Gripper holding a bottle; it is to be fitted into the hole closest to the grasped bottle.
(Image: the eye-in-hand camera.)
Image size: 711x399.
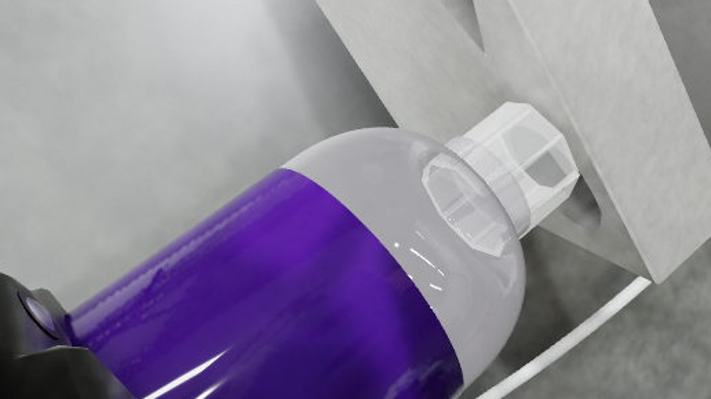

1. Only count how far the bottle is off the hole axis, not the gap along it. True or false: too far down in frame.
False

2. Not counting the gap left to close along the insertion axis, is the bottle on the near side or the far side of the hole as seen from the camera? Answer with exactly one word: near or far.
near

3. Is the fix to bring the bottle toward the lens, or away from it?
Away from the lens, 10.9 mm.

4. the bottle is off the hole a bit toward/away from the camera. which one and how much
toward, 10.9 mm

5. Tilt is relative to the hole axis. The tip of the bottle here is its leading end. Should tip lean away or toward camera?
toward

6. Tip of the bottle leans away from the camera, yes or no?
Yes

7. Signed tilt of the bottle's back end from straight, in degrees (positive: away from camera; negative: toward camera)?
-11°
